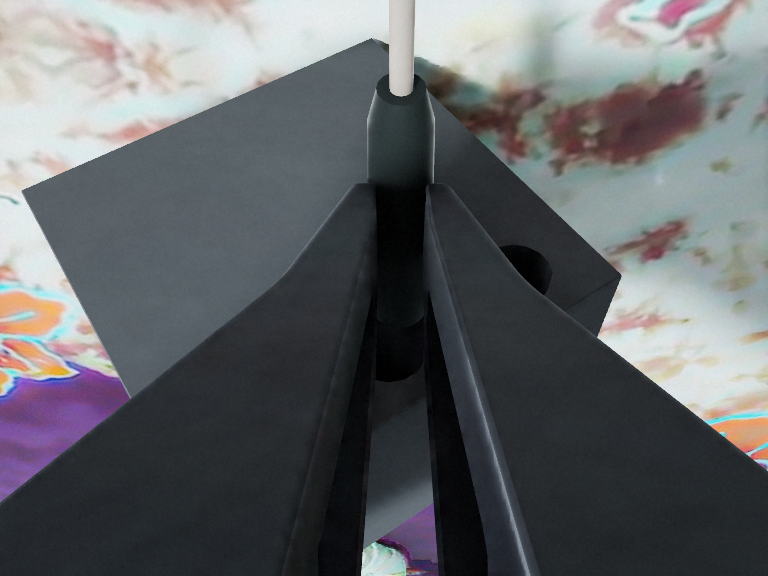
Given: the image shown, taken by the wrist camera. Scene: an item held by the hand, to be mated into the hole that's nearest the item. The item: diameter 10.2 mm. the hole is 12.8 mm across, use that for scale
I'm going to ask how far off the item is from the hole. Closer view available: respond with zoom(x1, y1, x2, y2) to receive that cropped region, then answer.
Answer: zoom(260, 160, 530, 430)
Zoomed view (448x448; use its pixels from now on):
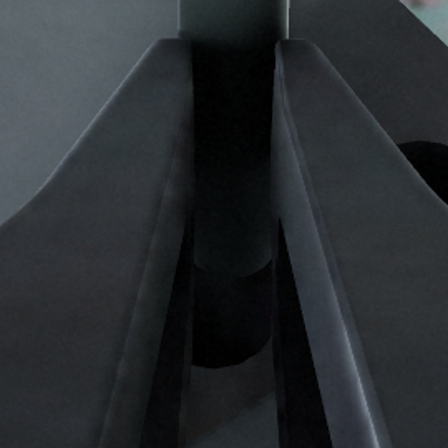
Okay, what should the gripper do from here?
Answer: Move the item 1.8 mm to the left and 6.2 mm nearer to the camera. Then guide it straight in.
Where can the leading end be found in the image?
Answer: (230, 248)
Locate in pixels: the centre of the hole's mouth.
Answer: (213, 311)
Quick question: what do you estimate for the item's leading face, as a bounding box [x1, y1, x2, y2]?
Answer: [188, 213, 273, 285]
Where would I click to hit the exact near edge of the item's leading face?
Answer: (231, 285)
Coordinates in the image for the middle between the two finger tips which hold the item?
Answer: (233, 97)
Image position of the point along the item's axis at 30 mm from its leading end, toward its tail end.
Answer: (232, 57)
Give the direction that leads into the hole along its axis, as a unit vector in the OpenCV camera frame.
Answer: [0.02, 0.57, 0.82]
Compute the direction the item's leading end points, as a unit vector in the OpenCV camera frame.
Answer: [0.01, 0.56, 0.83]
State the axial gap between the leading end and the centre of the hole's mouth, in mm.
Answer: 2.2 mm
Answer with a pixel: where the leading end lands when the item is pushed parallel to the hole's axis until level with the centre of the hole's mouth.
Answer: (230, 260)
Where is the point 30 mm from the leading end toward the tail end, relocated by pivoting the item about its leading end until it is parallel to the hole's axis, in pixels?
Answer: (229, 52)
